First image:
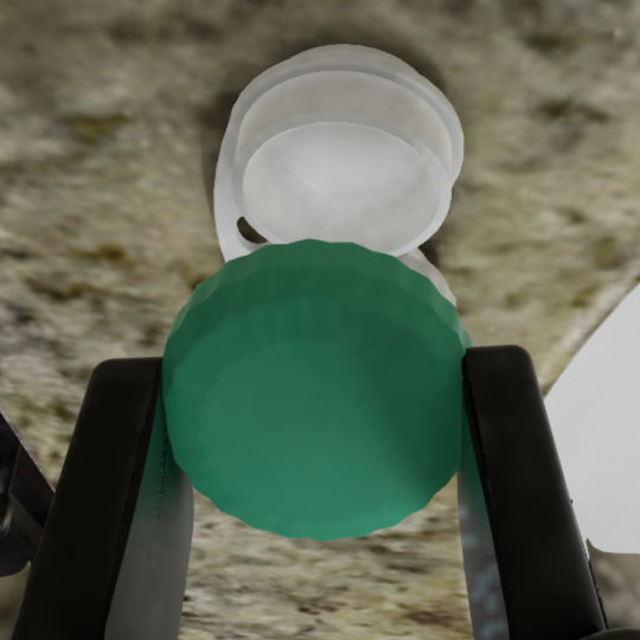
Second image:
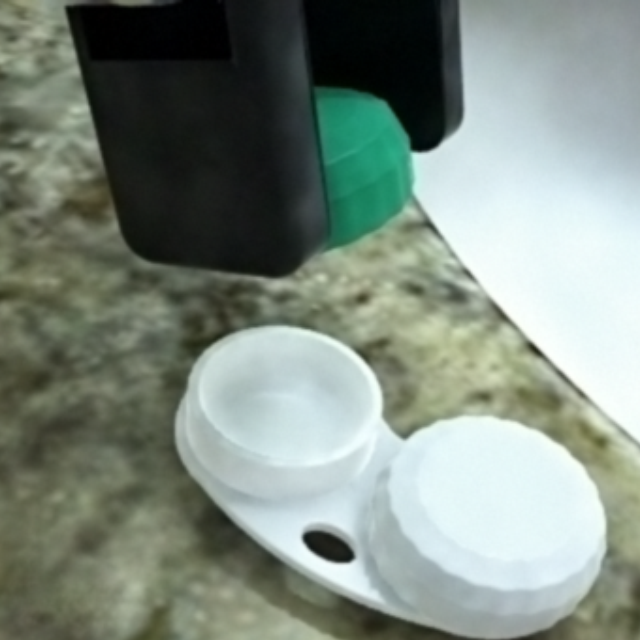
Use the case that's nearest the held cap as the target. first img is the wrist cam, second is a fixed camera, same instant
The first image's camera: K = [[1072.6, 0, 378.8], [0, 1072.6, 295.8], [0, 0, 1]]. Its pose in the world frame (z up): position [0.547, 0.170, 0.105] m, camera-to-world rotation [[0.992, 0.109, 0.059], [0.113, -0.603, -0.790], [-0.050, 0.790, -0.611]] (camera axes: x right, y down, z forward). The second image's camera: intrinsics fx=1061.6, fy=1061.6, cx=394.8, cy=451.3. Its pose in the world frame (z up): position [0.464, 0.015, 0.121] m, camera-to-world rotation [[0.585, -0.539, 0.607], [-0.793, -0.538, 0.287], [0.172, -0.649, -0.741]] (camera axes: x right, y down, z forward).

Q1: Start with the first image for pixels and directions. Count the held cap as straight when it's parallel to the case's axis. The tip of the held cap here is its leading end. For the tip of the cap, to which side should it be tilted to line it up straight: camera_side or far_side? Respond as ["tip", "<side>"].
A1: ["tip", "camera_side"]
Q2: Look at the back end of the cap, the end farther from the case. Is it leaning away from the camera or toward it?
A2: Toward it
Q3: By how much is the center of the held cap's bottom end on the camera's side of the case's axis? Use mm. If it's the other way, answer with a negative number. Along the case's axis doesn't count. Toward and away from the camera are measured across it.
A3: 4
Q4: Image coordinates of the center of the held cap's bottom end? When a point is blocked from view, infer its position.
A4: (321, 375)
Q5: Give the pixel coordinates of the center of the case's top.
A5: (341, 195)
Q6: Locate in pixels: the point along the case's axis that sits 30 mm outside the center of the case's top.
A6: (320, 404)
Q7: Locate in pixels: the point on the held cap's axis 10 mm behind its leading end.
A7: (313, 435)
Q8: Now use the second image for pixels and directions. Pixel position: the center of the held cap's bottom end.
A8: (282, 205)
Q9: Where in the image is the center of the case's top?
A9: (286, 391)
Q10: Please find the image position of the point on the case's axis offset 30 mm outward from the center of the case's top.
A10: (311, 214)
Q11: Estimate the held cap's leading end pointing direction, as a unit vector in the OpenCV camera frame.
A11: [0.15, 0.79, 0.59]
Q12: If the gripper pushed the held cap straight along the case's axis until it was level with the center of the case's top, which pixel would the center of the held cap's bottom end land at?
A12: (263, 377)
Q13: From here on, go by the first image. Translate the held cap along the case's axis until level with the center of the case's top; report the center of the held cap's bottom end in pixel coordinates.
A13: (341, 172)
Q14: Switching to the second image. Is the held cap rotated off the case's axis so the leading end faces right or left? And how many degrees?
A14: 19 deg right
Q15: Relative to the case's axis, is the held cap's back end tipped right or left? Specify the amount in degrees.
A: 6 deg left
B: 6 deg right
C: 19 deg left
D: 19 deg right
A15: C
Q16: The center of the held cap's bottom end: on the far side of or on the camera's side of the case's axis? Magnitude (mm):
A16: 2 mm to the far side
